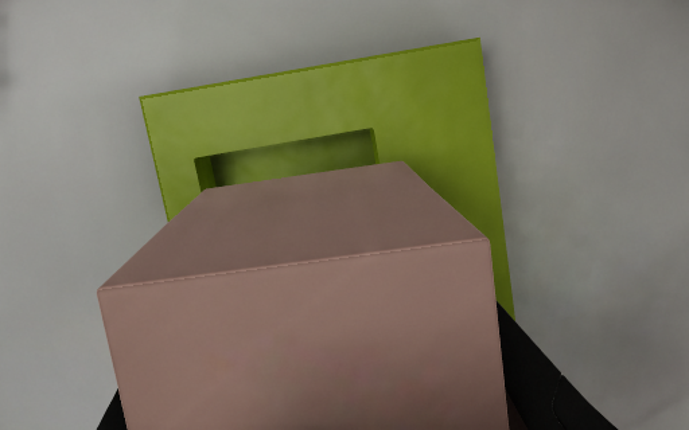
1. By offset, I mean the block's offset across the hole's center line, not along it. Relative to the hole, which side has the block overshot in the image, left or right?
Right

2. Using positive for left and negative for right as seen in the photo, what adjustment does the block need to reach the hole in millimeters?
+7 mm

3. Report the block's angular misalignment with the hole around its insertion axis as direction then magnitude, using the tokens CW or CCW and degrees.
CW 1.8

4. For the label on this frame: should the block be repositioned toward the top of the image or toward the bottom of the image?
Top

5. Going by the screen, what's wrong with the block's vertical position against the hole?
It's low
